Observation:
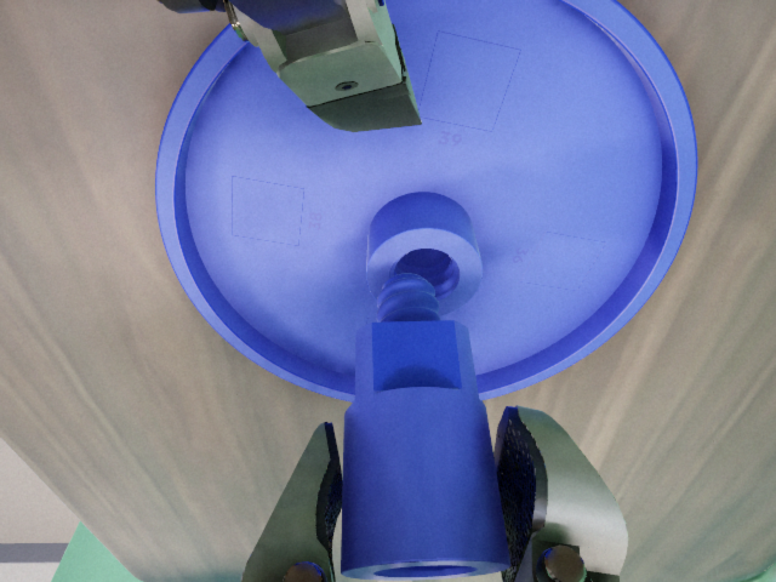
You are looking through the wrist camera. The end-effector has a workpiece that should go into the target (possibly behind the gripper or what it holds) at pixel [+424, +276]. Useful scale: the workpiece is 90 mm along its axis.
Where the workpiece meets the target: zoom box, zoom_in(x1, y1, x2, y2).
zoom_in(240, 120, 600, 480)
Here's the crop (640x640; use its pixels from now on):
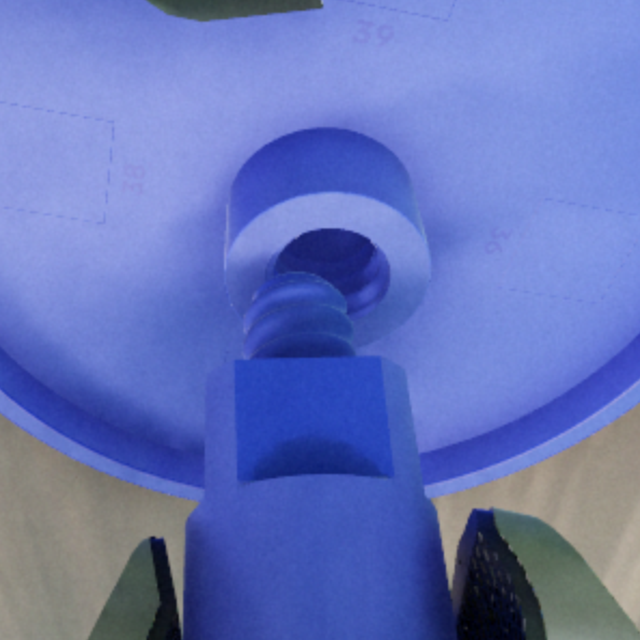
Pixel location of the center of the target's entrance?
x=327, y=278
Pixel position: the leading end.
x=295, y=296
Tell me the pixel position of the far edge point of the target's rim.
x=330, y=323
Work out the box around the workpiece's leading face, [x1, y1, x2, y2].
[252, 269, 338, 320]
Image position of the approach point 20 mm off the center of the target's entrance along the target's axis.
x=334, y=343
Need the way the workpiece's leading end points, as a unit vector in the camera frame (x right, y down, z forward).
[-0.03, -0.81, 0.58]
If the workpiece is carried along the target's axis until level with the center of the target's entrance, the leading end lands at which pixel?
x=294, y=279
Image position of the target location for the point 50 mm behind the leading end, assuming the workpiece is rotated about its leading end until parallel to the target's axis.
x=305, y=496
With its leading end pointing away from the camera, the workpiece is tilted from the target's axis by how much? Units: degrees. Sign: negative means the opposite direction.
-14
